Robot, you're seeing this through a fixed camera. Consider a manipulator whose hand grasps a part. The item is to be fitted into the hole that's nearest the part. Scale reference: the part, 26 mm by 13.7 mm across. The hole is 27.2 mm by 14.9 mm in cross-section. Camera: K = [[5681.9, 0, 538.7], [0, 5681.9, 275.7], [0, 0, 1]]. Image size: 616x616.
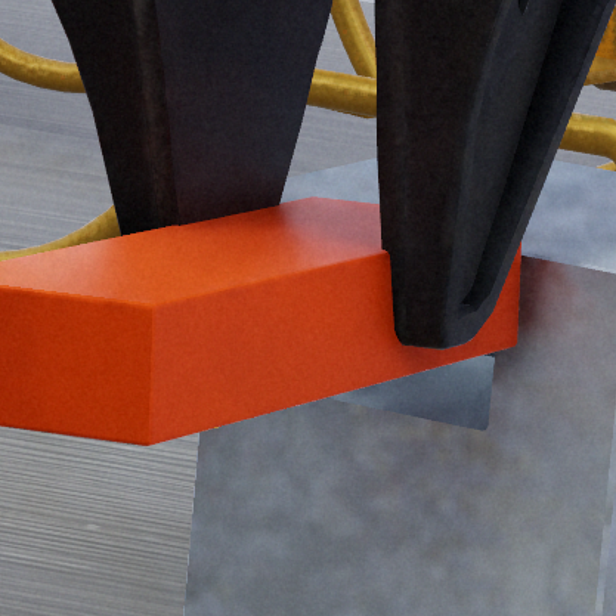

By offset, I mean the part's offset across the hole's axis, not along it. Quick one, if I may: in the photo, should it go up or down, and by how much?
Down, 6.4 mm
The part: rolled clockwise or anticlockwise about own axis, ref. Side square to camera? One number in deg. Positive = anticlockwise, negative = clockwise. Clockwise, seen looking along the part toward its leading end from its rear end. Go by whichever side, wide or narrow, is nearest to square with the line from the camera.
-18
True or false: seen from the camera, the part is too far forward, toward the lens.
True
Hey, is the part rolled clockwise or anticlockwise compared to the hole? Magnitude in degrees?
4° anticlockwise
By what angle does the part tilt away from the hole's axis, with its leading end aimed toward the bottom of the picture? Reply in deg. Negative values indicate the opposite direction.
1
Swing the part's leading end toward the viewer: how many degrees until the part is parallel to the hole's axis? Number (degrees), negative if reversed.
1
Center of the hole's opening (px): [383, 341]
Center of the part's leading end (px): [414, 270]
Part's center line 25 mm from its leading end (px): [299, 298]
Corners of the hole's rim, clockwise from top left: [280, 252], [500, 295], [487, 432], [268, 385]
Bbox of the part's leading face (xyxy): [306, 195, 524, 347]
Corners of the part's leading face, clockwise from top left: [310, 195], [524, 219], [519, 347], [306, 320]
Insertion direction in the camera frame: [0.46, -0.13, 0.88]
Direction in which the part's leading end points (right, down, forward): [0.45, -0.11, 0.88]
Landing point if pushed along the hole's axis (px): [419, 269]
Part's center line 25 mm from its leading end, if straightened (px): [297, 301]
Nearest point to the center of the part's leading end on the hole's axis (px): [377, 342]
